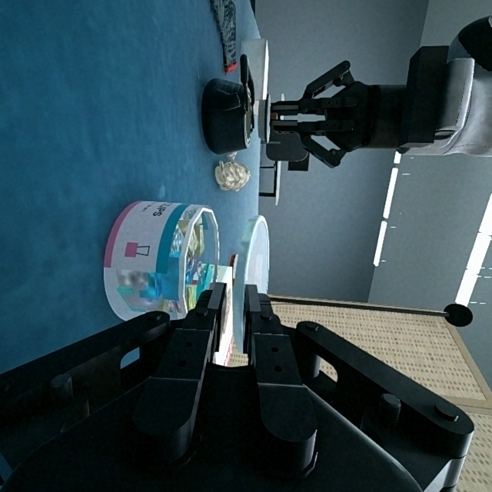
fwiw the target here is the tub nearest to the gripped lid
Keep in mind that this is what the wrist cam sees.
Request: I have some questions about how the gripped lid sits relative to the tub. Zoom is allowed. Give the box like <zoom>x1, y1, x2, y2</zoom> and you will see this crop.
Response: <zoom>80, 170, 320, 410</zoom>
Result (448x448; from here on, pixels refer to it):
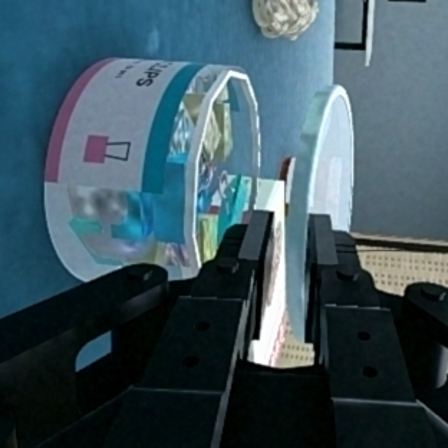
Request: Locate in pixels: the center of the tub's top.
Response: (233, 183)
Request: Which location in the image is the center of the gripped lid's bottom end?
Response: (319, 210)
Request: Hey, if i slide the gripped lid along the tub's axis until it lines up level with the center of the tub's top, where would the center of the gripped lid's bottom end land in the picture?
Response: (228, 202)
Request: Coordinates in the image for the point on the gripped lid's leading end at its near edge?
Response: (287, 211)
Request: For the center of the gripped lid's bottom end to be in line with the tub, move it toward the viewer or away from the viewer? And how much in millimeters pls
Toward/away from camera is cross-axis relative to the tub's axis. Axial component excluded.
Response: Unclear from this view: somewhere between 1 mm toward and 8 mm away. A closer look or another angle would help.
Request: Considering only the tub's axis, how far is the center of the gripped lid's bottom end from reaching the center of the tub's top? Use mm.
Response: 39 mm
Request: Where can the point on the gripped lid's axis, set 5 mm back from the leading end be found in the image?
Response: (331, 211)
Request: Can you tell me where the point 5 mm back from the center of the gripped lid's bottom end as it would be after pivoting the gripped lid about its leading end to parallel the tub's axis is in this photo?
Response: (332, 211)
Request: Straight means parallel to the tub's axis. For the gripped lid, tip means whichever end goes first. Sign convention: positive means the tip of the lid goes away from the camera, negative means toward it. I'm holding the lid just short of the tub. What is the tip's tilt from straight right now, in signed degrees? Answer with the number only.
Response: 5.1
